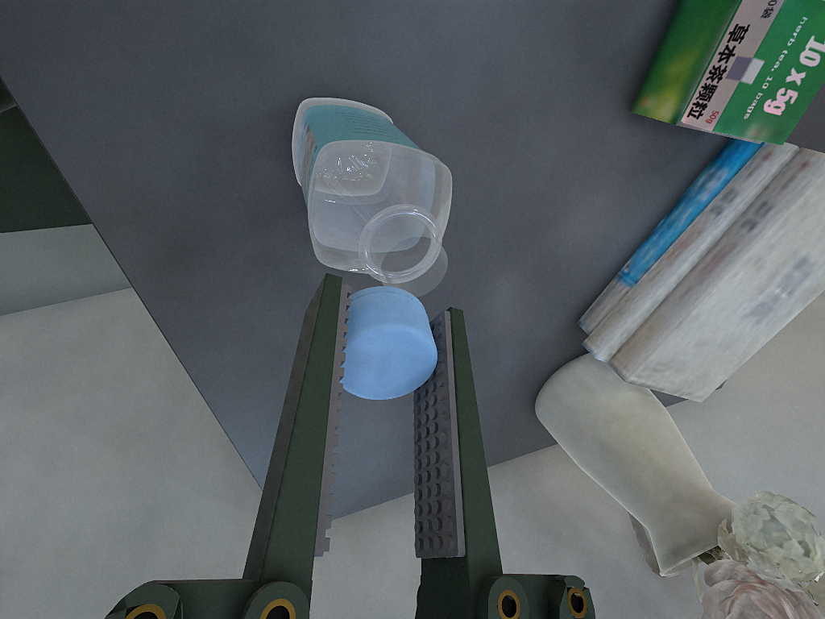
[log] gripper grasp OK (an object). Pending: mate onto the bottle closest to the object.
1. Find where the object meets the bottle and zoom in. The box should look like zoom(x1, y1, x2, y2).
zoom(240, 150, 520, 430)
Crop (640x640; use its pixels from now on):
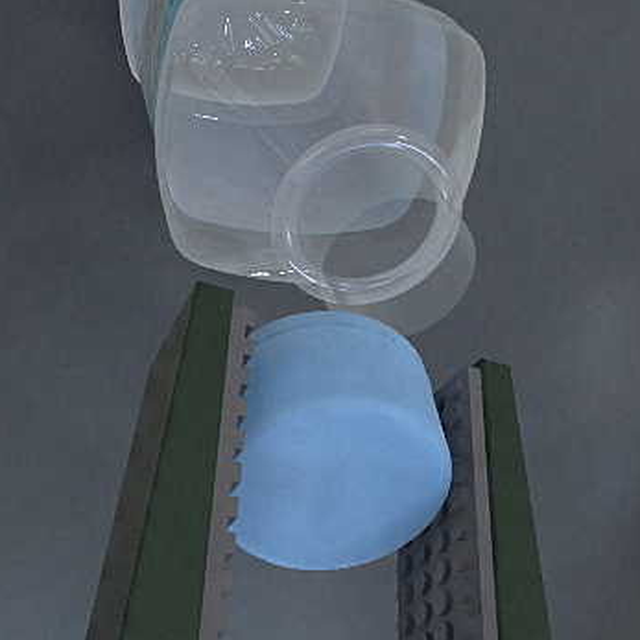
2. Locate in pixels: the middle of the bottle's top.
(369,221)
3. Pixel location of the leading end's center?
(318,400)
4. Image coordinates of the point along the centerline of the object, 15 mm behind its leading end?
(331,473)
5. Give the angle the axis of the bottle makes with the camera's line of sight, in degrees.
32°
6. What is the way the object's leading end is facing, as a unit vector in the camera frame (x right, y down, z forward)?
[-0.17, -0.61, 0.77]
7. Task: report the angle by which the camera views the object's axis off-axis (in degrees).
41°
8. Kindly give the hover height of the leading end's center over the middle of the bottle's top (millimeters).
33.7 mm
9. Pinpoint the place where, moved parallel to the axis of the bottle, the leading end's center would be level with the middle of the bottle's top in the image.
(272,280)
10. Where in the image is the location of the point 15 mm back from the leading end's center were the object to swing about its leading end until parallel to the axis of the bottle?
(345,469)
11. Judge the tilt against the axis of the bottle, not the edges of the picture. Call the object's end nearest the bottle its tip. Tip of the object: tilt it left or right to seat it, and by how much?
Left by 7°
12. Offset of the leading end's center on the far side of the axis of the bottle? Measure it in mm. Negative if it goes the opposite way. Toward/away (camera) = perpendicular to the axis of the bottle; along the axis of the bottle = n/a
+2.2
